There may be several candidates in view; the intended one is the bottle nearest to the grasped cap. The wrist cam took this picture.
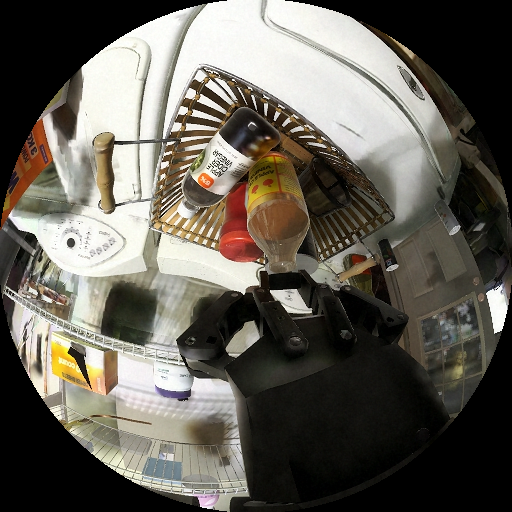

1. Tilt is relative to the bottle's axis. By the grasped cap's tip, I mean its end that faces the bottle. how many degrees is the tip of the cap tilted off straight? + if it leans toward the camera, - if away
+19.5°

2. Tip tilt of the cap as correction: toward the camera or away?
As correction, the tip should be tilted 19.5° away from the camera.
